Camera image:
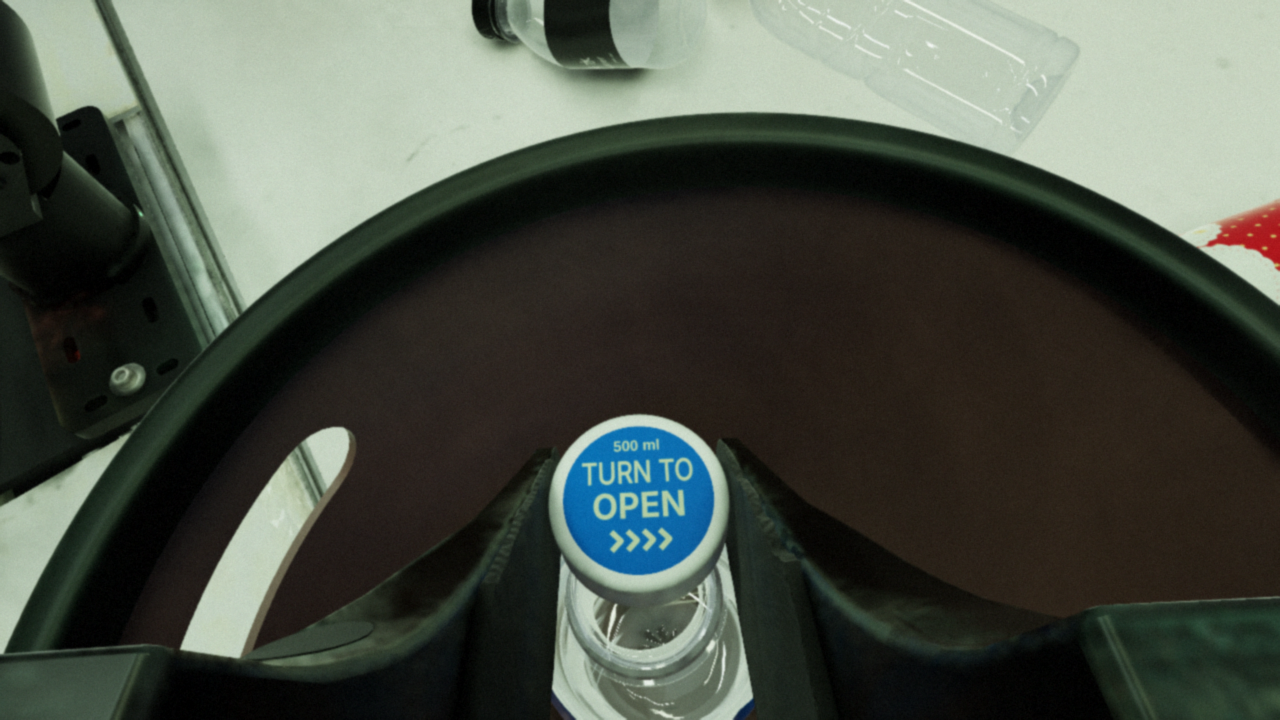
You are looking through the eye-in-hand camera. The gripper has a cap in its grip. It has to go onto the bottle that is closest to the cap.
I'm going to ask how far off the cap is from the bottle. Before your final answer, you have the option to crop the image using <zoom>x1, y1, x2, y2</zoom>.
<zoom>390, 220, 890, 720</zoom>
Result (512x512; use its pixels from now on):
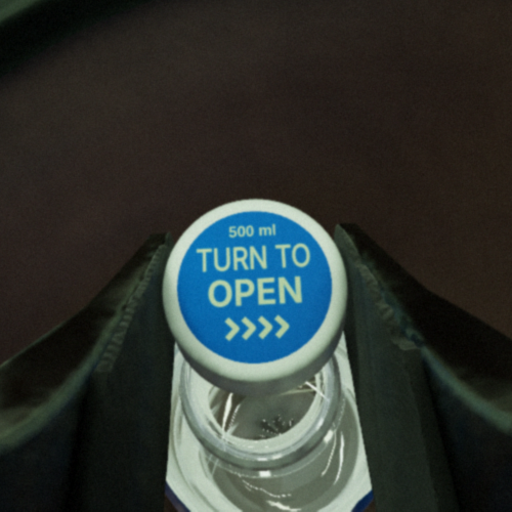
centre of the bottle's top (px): [255, 373]
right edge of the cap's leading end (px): [345, 305]
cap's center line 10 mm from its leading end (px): [255, 291]
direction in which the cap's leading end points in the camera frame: [0.04, 0.42, 0.91]

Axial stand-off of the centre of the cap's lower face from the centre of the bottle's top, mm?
Can't tell exactly when looking along the axis: about 0 to 6 mm. A side view would settle it.
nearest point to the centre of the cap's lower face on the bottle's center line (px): [255, 372]
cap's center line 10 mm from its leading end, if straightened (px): [254, 292]
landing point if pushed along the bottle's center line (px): [257, 307]

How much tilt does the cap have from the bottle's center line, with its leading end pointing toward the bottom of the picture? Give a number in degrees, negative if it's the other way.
0

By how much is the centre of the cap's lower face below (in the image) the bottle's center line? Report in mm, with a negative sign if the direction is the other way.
-11

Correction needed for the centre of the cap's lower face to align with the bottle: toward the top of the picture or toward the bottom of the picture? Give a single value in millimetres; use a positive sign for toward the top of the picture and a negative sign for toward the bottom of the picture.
-11
